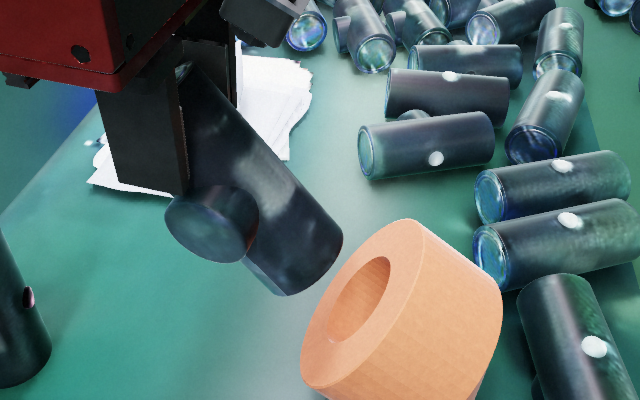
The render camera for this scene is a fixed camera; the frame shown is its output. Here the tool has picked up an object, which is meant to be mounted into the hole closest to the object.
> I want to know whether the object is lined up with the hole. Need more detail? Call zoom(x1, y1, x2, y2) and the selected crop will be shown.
zoom(70, 50, 420, 400)
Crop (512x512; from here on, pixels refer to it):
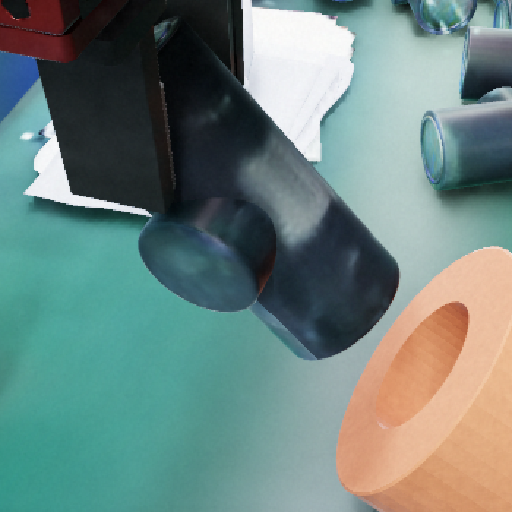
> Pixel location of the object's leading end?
(346, 307)
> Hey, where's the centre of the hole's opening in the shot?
(420, 363)
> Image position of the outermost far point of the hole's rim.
(399, 348)
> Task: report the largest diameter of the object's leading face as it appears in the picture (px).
137 px
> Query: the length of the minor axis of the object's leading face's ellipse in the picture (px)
67 px
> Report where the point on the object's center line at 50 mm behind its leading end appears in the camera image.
(252, 208)
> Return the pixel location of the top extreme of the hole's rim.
(461, 302)
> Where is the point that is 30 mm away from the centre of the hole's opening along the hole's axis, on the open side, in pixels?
(354, 318)
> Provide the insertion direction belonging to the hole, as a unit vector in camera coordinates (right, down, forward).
[0.79, 0.57, 0.23]
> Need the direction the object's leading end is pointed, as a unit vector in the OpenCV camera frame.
[0.59, 0.68, 0.43]
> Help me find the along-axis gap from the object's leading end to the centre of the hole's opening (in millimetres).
36 mm
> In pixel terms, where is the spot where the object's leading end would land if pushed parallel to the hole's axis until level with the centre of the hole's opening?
(427, 363)
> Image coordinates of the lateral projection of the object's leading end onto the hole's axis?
(340, 308)
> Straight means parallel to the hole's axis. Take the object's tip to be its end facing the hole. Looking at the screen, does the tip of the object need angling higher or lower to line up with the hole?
Higher
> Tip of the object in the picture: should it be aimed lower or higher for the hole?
higher
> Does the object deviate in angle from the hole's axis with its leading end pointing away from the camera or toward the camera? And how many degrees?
Away, 14°
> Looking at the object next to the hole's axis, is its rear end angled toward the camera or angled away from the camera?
Toward
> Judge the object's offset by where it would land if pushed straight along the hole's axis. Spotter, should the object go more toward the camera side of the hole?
No
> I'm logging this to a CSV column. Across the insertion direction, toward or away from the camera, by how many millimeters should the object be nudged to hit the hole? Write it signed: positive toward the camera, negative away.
-5
